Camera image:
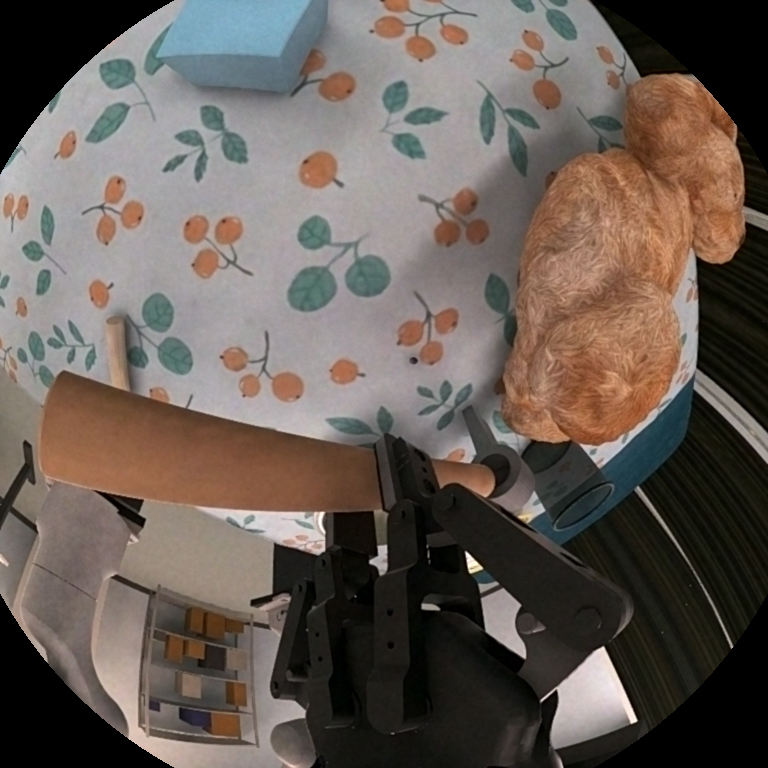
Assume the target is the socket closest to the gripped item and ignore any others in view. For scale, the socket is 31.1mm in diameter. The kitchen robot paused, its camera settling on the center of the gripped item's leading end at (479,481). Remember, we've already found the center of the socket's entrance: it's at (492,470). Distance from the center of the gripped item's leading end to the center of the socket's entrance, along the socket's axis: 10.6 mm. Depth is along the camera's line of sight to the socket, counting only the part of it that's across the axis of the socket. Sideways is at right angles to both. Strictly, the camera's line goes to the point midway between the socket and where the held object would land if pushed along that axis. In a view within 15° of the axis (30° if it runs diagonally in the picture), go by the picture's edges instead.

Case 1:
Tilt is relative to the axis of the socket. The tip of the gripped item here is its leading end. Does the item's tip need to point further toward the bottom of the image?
Yes
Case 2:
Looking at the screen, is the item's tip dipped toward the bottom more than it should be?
No
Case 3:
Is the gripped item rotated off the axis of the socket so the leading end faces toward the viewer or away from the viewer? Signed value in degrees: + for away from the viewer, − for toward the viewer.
17
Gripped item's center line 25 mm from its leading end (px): (466,481)
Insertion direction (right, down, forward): [0.65, 0.56, 0.51]
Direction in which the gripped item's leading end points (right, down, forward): [0.64, 0.27, 0.72]
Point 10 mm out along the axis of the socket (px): (487,466)
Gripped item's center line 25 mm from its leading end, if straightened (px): (464,470)
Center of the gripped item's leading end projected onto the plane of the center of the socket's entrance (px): (484,486)
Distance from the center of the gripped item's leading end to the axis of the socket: 14.1 mm
